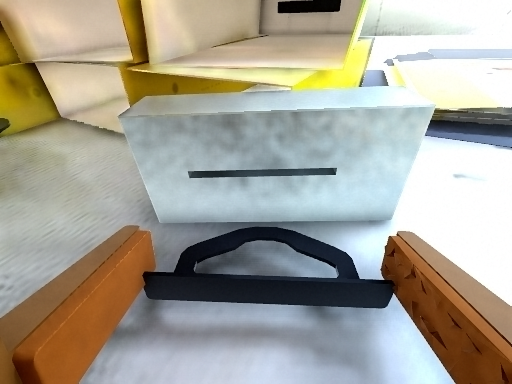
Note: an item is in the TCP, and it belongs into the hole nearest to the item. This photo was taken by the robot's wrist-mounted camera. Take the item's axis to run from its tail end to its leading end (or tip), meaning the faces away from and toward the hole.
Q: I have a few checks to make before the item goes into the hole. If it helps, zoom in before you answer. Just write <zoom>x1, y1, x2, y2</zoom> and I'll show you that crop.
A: <zoom>120, 100, 370, 350</zoom>
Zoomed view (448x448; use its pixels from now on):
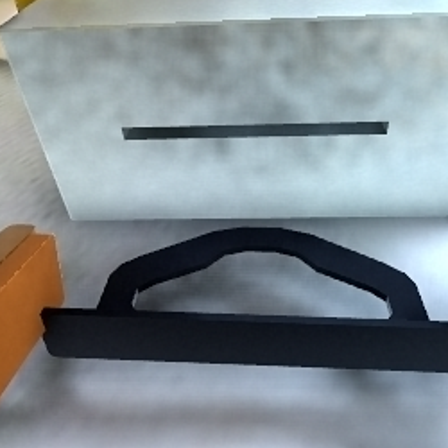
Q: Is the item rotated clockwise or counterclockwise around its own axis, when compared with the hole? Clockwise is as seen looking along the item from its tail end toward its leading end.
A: Clockwise
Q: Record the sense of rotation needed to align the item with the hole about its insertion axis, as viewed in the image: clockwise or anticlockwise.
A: anticlockwise
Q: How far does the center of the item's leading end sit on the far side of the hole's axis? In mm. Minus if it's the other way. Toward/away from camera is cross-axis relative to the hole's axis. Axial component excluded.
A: +14.1
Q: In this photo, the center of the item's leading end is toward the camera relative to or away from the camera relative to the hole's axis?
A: Away
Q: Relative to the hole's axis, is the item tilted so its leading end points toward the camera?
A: No
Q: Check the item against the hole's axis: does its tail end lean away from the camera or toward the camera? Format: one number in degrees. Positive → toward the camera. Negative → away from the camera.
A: +5
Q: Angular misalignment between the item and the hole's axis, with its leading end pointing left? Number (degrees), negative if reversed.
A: -1
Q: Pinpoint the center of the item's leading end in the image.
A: (261, 230)
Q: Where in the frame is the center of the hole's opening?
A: (253, 130)
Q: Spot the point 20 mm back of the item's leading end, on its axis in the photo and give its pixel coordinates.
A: (260, 317)
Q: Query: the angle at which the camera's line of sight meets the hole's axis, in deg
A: 32°
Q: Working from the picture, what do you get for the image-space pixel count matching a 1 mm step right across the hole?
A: 5.2
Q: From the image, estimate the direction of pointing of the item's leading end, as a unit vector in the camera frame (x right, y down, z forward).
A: [0.05, -0.53, 0.85]
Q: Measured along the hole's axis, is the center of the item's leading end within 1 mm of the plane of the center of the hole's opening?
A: No
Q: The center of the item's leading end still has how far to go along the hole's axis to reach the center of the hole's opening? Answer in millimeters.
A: 12.8 mm
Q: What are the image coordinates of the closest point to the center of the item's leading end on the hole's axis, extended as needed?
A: (251, 171)
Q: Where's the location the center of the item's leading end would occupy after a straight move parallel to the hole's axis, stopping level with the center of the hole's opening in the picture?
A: (261, 186)
